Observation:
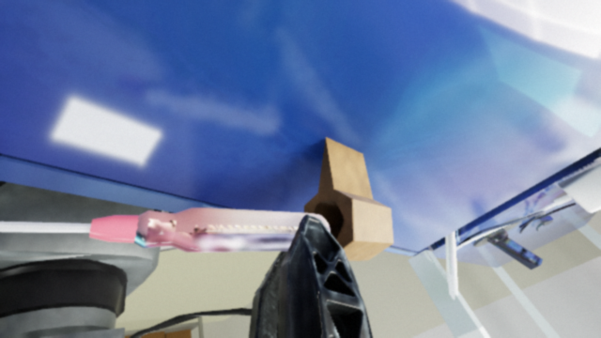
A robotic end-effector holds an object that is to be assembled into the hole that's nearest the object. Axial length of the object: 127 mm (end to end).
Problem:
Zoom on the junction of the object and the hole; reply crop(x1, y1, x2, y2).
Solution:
crop(160, 108, 390, 338)
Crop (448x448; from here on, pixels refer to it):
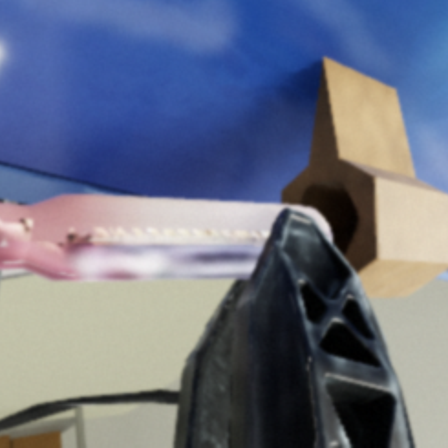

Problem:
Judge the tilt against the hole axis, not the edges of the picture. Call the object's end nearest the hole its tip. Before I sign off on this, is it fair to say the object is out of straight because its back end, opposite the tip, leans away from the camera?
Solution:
Yes

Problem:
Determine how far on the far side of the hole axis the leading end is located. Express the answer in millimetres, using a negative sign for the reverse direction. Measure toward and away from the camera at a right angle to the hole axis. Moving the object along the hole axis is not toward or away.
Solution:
0.0

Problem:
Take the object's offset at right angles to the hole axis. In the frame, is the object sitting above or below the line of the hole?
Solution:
Below

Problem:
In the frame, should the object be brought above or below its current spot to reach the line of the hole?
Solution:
Above

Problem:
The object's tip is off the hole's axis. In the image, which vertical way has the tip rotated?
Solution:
Up

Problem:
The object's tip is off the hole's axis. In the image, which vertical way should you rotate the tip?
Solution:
Down

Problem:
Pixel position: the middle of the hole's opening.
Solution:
(324,220)

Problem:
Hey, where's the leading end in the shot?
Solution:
(318,241)

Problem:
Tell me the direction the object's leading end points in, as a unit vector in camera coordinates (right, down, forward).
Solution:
[0.82, 0.15, 0.56]

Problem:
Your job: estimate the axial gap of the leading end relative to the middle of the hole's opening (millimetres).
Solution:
1.6 mm

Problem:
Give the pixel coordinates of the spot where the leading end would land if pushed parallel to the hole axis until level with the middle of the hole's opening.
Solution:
(322,241)

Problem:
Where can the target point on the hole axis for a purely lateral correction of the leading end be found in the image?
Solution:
(319,220)
